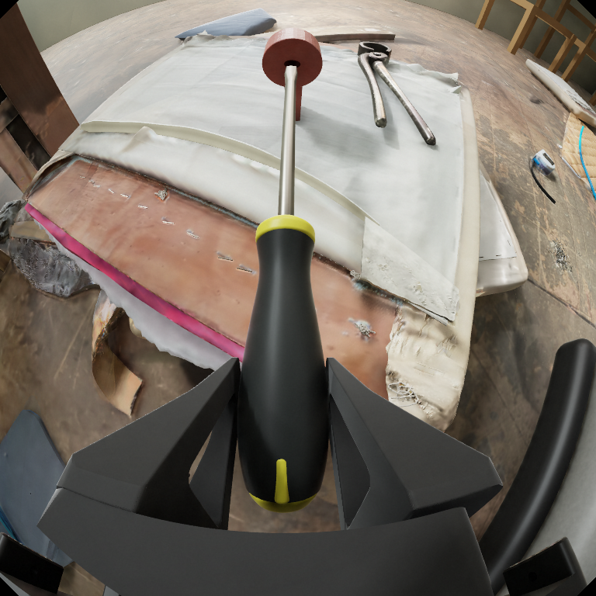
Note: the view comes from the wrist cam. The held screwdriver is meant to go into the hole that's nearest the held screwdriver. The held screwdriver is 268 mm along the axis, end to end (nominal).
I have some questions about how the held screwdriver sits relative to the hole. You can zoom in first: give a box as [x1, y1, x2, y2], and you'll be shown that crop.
[240, 0, 340, 100]
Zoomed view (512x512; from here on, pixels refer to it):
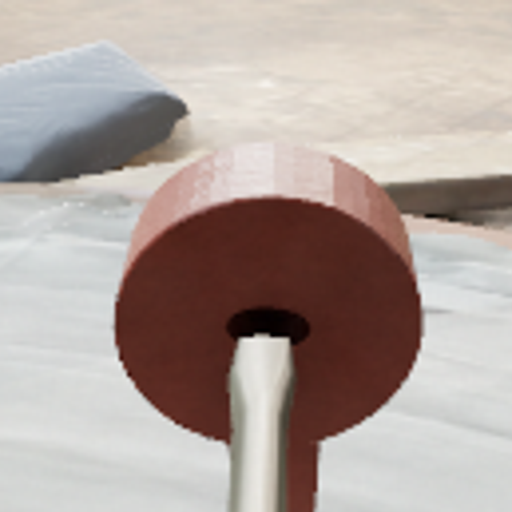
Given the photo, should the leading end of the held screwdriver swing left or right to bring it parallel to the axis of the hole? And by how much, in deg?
0°
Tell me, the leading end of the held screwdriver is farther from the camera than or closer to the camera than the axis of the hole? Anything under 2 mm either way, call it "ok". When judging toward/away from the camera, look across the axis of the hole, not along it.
closer
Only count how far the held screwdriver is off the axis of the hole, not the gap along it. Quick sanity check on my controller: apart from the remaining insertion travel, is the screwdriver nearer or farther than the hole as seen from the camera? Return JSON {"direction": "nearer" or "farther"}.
{"direction": "nearer"}
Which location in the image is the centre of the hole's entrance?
[268, 328]
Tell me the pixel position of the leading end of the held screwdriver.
[264, 339]
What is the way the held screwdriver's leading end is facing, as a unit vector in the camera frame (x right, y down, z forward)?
[0.00, -0.96, 0.28]
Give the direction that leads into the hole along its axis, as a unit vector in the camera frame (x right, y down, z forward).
[-0.01, -0.95, 0.32]
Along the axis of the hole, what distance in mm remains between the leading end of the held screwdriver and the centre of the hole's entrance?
17.8 mm
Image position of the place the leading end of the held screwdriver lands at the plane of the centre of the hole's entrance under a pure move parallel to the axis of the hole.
[265, 298]
